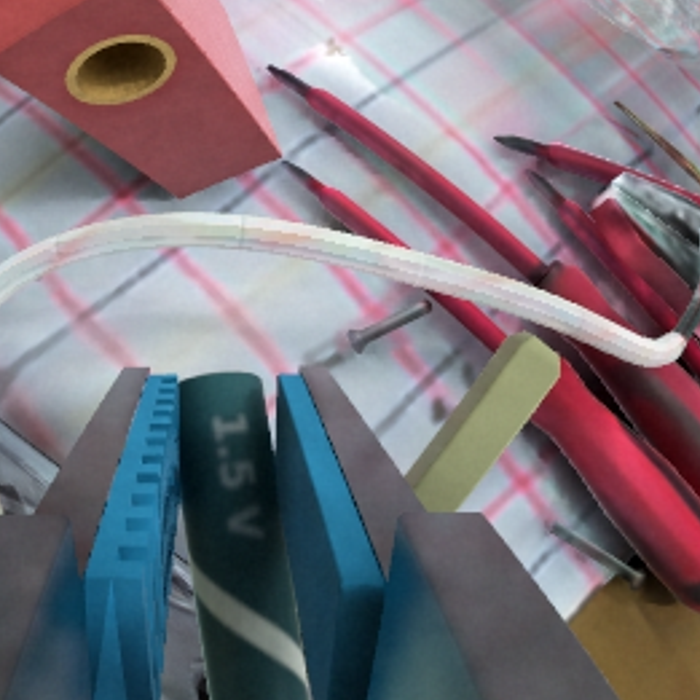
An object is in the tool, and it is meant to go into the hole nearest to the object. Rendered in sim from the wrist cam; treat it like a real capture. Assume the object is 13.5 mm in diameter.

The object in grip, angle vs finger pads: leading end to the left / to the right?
Left
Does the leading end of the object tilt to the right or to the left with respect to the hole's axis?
Right
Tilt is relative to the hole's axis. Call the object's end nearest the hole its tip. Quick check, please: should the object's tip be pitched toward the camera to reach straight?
Yes
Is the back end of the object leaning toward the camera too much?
Yes
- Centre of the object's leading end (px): (213, 383)
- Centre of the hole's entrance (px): (121, 71)
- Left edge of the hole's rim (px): (76, 85)
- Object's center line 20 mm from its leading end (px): (234, 526)
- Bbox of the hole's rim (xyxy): [75, 41, 166, 99]
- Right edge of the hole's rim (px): (165, 59)
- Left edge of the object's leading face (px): (165, 391)
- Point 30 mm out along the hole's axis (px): (165, 224)
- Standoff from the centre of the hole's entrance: 5.46 cm
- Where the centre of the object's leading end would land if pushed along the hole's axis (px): (124, 76)
